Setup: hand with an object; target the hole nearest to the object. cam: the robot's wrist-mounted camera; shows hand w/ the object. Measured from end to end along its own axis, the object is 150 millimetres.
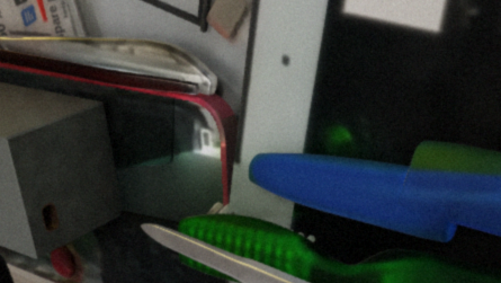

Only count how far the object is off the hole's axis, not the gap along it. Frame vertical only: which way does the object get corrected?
Toward the bottom
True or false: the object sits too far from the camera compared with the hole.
True
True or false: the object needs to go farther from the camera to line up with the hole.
False
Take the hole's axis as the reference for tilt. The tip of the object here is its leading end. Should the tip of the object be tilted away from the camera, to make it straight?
No
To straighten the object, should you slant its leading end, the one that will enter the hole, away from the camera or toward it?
toward
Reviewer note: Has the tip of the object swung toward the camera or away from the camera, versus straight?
The tip has swung 18° away from the camera.
